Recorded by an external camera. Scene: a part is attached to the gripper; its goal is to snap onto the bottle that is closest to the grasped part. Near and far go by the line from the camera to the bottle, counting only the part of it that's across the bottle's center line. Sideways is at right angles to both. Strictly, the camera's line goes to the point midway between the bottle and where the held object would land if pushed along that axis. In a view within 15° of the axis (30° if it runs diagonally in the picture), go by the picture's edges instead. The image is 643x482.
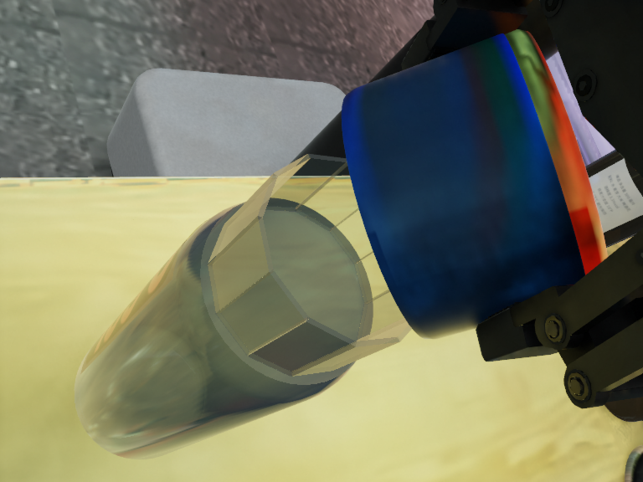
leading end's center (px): (393,214)
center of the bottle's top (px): (352,244)
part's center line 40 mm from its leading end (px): (561,160)
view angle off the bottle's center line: 44 deg
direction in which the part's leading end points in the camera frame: [-0.90, 0.29, 0.32]
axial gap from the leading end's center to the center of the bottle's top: 1.8 cm
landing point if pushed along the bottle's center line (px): (351,243)
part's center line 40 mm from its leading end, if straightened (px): (522,124)

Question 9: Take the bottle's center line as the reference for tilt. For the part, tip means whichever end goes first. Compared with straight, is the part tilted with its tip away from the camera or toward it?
It's tilted with its tip toward the camera.

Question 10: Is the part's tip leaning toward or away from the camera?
It's leaning toward the camera.

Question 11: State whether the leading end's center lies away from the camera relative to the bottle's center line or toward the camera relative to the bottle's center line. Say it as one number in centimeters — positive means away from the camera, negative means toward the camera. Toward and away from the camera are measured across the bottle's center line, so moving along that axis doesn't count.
0.0

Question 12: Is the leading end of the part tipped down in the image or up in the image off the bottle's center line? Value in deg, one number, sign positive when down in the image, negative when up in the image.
-17

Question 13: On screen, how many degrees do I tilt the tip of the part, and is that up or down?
17°, down
